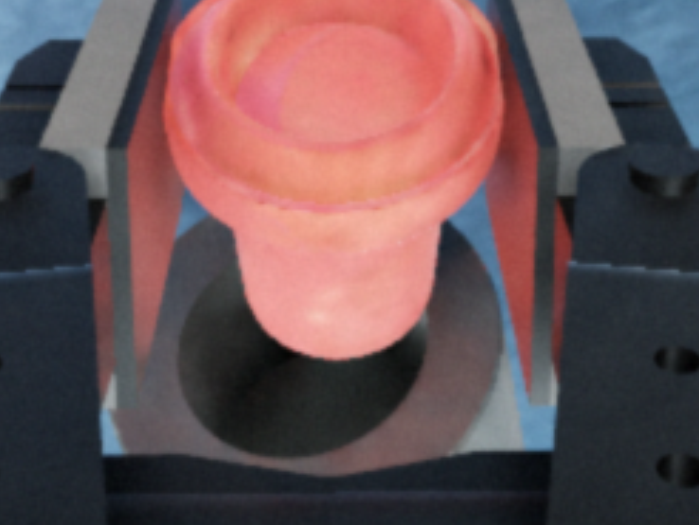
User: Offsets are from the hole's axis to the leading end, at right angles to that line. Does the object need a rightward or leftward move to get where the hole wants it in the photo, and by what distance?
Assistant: Leftward, 5.1 mm
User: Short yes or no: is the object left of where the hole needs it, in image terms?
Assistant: No
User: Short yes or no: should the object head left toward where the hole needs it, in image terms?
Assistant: Yes
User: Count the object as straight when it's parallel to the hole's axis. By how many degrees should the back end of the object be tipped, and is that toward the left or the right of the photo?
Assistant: 8°, toward the left.
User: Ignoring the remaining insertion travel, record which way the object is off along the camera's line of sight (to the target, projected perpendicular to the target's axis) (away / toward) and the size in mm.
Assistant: Away, 2.5 mm
